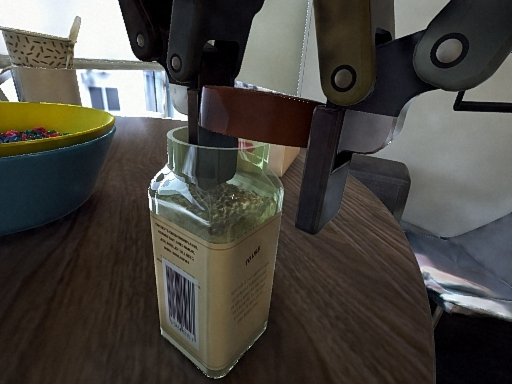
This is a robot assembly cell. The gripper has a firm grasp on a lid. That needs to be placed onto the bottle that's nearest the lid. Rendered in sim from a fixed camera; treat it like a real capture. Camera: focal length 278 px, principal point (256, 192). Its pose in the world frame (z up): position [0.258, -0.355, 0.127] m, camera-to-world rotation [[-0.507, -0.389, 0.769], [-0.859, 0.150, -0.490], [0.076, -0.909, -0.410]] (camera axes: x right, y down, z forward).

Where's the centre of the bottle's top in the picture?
(220, 135)
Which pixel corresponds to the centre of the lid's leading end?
(265, 134)
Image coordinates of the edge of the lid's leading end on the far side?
(260, 127)
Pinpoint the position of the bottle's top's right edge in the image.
(271, 138)
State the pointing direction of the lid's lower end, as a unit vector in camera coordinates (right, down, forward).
[-0.15, 0.94, 0.30]
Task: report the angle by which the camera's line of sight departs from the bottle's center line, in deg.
76.8°
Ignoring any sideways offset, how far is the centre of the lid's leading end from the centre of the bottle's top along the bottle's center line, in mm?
4.2 mm
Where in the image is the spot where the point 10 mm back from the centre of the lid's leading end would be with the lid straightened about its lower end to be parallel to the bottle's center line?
(268, 103)
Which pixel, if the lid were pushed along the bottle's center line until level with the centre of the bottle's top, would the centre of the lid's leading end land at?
(264, 146)
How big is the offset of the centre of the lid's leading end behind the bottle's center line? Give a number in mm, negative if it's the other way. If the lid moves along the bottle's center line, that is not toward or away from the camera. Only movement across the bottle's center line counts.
-11.6
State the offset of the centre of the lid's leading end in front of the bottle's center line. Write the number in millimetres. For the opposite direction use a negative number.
+11.6
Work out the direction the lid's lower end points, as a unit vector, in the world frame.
[-0.05, 0.12, -0.99]
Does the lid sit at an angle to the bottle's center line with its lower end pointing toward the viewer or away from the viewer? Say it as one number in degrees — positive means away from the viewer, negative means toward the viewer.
-6.1
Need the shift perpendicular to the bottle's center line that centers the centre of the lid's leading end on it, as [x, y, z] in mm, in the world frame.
[17.9, 8.6, 0.0]
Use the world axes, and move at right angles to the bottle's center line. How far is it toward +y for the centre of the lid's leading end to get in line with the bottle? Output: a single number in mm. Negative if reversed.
+8.6
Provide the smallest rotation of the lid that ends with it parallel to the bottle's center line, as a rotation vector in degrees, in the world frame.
[-7, -3, 0]
